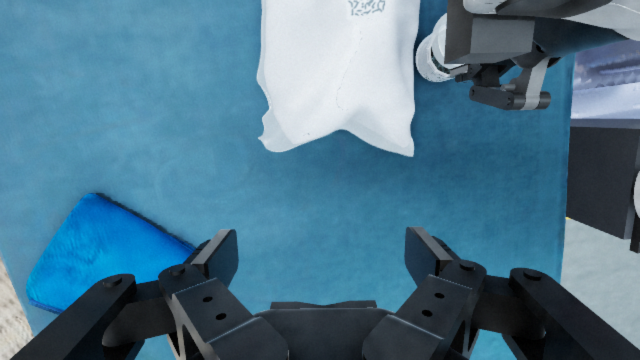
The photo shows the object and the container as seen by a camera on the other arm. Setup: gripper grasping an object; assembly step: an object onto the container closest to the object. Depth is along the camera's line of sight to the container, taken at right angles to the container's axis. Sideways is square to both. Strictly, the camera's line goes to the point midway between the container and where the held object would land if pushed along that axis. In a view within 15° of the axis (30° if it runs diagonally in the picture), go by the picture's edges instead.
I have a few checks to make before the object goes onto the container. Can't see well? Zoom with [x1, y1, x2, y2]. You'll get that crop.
[400, 0, 520, 120]
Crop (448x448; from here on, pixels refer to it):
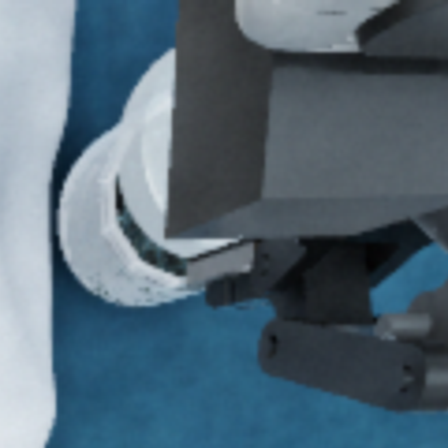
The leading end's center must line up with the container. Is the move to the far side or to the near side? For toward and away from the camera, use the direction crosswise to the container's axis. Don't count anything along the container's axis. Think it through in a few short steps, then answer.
Leading end at [216, 149], container at [198, 188]
Gap along the axis ≈ 3.4 mm
Pushed straight on, it lands at [209, 153]
Its miss has a component of 22.9 px to the far side
Scale that way ≈ 4.03 px/mm
Offset = 22.9 / 4.03 = 5.7 mm
=> near side
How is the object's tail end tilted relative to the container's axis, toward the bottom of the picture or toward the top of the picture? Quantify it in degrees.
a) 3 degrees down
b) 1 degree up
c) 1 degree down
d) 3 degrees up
a
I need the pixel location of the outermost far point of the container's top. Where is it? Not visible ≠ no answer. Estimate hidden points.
[283, 144]
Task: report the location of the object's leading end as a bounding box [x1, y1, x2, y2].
[116, 33, 313, 260]
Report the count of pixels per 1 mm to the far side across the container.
4.0
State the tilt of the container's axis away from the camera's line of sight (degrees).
26 degrees
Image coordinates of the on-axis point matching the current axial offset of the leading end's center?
[205, 185]
